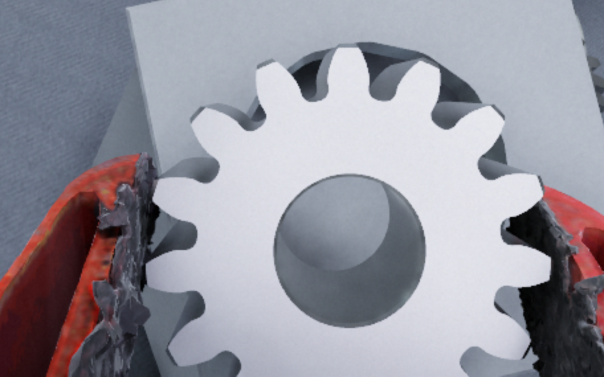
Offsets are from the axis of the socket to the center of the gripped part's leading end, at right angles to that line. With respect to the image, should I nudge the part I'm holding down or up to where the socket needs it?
up
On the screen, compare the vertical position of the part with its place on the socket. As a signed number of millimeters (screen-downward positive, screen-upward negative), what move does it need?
-2.8 mm
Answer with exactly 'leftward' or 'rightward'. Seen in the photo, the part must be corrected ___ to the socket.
rightward
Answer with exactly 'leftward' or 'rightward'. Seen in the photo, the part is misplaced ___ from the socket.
leftward
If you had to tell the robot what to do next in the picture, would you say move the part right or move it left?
I'd say move it right.
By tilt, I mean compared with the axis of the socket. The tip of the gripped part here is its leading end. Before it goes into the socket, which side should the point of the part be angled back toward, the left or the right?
It should be angled back toward the right.
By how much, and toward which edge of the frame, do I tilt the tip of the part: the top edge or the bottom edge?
3° toward the bottom edge
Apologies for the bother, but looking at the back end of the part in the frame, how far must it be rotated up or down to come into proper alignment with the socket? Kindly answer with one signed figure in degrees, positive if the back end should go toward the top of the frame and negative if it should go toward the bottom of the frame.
+3°
